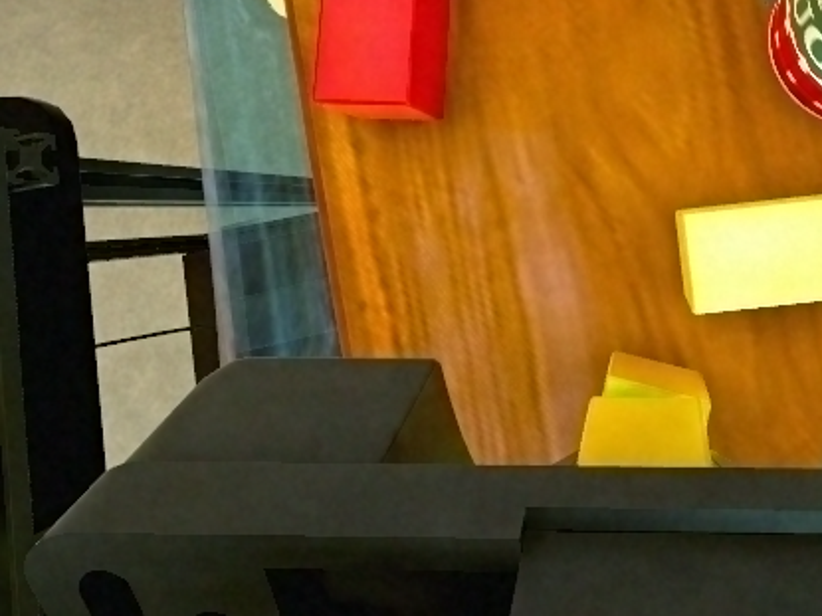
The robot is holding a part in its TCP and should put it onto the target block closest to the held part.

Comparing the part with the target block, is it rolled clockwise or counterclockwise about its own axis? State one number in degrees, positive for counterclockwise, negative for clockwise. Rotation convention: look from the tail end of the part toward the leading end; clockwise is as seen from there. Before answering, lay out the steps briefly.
Across its leading end, its midline runs from (590, 450) to (702, 450)
Matched to the target block, that would run from (592, 437) to (700, 462)
So it's rolled about 14° counterclockwise
So: +14

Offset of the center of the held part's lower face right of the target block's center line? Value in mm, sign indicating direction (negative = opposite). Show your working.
Leading end at (646, 450), target block at (647, 443)
Gap along the axis ≈ 5.1 mm
Pushed straight on, it lands at (646, 442)
Its miss has a component of 0.9 px left
Scale that way ≈ 3.73 px/mm
Offset = 0.9 / 3.73 = 0.2 mm
So: -0.2

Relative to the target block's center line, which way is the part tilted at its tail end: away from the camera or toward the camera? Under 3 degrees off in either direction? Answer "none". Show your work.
Leading end at (646, 450)
10 mm back along its center line: (646, 476)
If it were straight, that would be at (646, 467)
The difference has a component of 9.6 px away from the camera
At about 4.34 px/mm, that's 9.6 / 4.34 = 2.2 mm
Its tail end leans asin(2.2 / 10) = 13° that way, so its leading end points toward the camera
So: away

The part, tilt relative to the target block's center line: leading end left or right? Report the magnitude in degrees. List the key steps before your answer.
Leading end at (646, 450)
10 mm back along its center line: (646, 476)
If it were straight, that would be at (646, 467)
The difference has a component of 0.0 px right
At about 4.12 px/mm, that's 0.0 / 4.12 = 0.0 mm
Its tail end leans asin(0.0 / 10) = 0° that way
So: 0 degrees

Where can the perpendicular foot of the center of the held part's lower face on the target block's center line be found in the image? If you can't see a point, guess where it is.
(647, 451)
